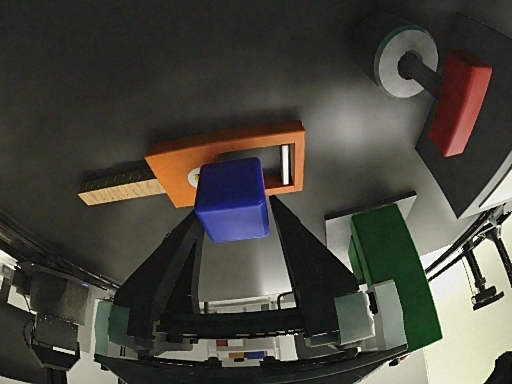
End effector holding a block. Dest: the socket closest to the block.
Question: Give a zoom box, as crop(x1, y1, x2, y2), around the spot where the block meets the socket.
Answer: crop(160, 110, 410, 360)
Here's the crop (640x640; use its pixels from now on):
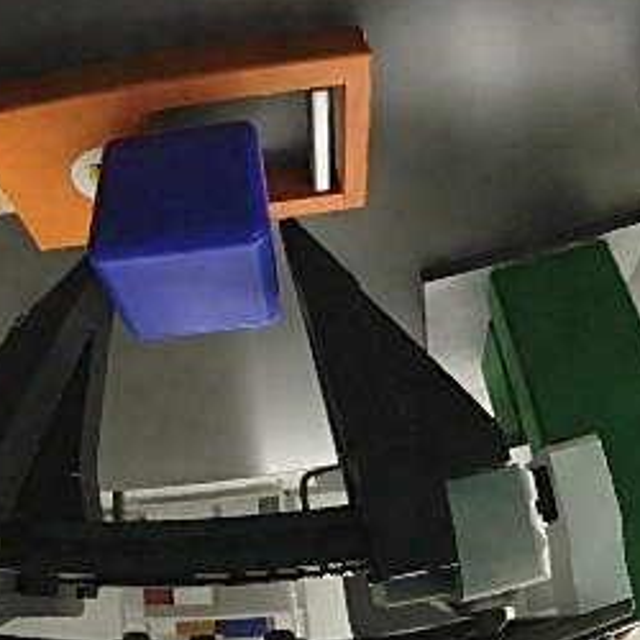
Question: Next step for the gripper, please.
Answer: Tilt the block's back end 4 degrees away from the camera, pivoting on its leading end. Shift the block 17 mm right. Then slide it straight in.
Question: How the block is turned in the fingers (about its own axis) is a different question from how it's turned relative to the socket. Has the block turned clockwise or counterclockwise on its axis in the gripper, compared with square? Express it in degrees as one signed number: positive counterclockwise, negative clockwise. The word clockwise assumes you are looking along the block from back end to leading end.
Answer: -1
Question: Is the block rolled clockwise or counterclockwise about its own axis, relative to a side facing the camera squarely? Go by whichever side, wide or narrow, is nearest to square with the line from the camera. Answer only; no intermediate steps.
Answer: counterclockwise
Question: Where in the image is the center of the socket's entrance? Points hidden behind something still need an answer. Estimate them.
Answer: (249, 156)
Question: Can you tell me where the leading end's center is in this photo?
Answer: (190, 176)
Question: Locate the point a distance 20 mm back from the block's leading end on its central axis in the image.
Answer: (190, 230)
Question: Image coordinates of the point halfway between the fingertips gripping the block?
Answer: (192, 237)
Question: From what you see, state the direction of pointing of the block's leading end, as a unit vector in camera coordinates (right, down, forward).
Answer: [-0.06, -0.73, 0.68]
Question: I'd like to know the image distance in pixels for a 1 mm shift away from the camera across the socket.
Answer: 2.4
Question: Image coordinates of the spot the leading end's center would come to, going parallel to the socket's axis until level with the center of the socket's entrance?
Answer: (190, 162)
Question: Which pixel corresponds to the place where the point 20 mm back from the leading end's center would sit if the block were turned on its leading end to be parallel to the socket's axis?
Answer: (192, 233)
